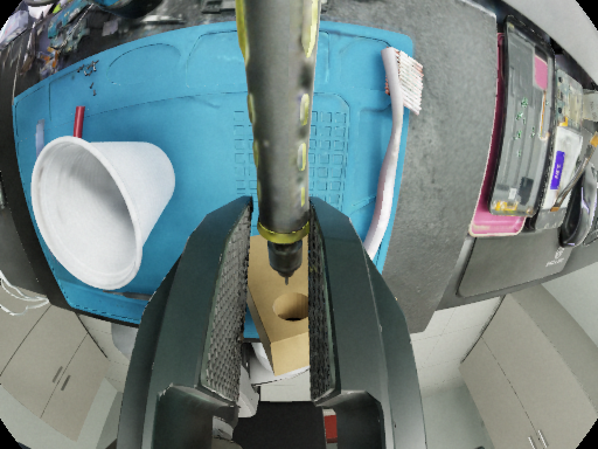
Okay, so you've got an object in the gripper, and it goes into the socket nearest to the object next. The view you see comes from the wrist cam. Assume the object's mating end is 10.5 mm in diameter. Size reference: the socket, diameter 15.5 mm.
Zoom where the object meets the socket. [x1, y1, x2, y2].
[190, 180, 390, 380]
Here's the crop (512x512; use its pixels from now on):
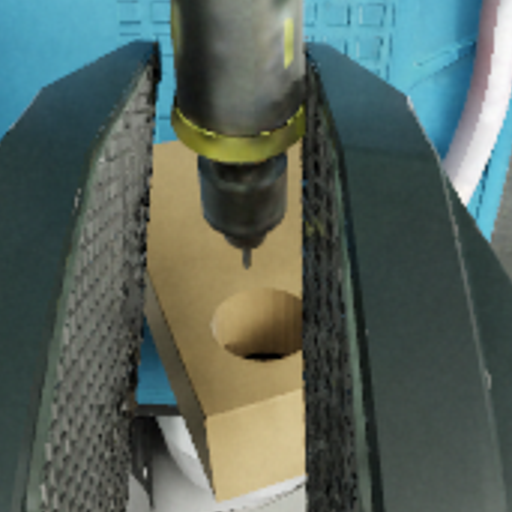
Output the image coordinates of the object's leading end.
[247, 267]
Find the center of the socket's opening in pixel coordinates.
[263, 322]
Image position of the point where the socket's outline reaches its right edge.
[316, 320]
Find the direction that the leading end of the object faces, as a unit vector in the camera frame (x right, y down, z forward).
[-0.01, 0.77, 0.64]
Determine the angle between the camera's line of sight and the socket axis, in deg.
45°
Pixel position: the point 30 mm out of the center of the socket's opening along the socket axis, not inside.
[261, 145]
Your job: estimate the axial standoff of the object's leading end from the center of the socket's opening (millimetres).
10.4 mm
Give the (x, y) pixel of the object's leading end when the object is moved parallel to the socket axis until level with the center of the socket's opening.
[249, 320]
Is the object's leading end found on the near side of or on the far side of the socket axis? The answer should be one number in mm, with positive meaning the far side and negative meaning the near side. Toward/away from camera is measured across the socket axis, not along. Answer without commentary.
0.6
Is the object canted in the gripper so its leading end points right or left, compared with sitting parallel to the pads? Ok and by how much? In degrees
Right, 3°
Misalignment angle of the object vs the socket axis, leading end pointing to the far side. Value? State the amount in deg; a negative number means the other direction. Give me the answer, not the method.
14
